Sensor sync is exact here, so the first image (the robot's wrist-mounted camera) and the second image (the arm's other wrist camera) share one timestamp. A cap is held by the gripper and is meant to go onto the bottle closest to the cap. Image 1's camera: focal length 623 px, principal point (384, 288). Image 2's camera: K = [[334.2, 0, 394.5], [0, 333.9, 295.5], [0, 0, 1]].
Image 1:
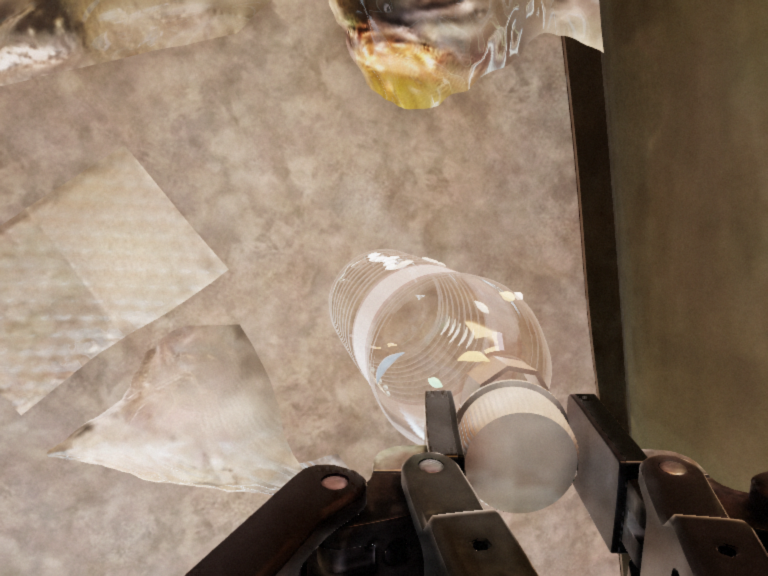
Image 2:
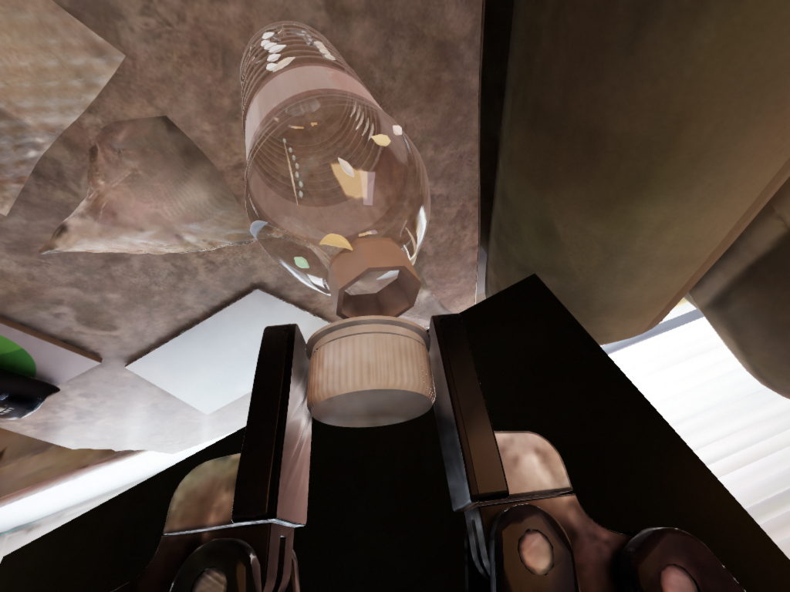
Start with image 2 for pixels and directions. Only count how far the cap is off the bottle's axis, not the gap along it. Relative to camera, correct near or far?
Near

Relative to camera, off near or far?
Far

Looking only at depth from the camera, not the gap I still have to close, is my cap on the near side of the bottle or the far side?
It's on the far side.

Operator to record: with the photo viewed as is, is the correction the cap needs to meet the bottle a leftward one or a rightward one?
Rightward

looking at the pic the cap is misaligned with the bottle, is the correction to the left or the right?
to the right

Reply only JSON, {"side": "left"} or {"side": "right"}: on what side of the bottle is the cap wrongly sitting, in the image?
{"side": "left"}

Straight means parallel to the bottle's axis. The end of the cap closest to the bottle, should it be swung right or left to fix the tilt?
It should be swung left.

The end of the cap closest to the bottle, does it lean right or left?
It leans right.

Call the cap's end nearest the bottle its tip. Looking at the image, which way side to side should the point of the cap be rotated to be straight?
Left

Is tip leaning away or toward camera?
toward
